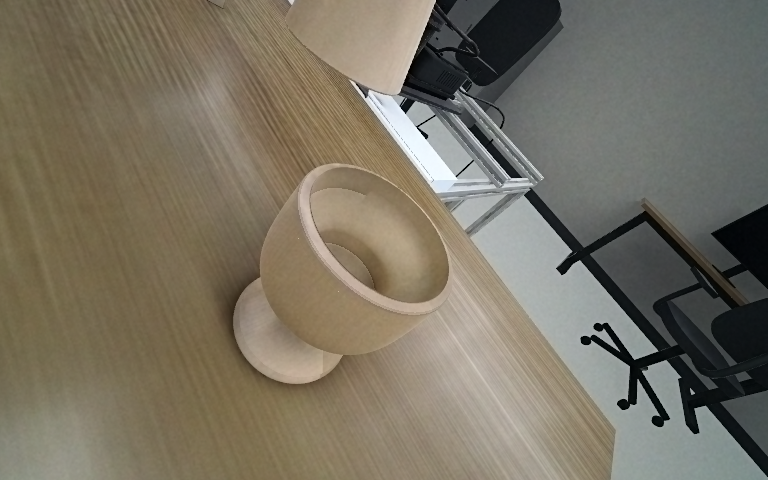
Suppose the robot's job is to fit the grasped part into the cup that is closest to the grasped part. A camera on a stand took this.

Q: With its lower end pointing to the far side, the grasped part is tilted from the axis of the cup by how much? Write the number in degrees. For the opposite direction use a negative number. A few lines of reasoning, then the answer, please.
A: Lower end at (346, 56)
10 mm back along its center line: (371, 3)
If it were straight, that would be at (374, 6)
The difference has a component of 0.3 px to the far side
At about 1.39 px/mm, that's 0.3 / 1.39 = 0.2 mm
Its top leans asin(0.2 / 10) = 1° that way, so its lower end points to the near side
=> -1
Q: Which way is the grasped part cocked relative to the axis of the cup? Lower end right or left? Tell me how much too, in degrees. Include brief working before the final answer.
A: Lower end at (346, 56)
10 mm back along its center line: (371, 3)
If it were straight, that would be at (374, 6)
The difference has a component of 4.3 px left
At about 5.95 px/mm, that's 4.3 / 5.95 = 0.7 mm
Its top leans asin(0.7 / 10) = 4° that way, so its lower end points right
=> right, 4°
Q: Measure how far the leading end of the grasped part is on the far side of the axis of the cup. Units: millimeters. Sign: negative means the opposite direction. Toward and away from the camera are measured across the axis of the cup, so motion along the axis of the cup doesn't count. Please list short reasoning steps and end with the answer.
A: Lower end at (346, 56), cup at (385, 229)
Gap along the axis ≈ 26.0 mm
Pushed straight in, it lands at (293, 153)
Its miss has a component of 5.2 px to the far side
Scale that way ≈ 2.21 px/mm
Offset = 5.2 / 2.21 = 2.4 mm
=> 2.4
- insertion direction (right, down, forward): [-0.57, 0.58, 0.58]
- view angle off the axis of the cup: 56°
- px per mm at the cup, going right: 3.8
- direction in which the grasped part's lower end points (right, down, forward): [-0.52, 0.64, 0.57]
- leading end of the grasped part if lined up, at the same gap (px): (456, 154)
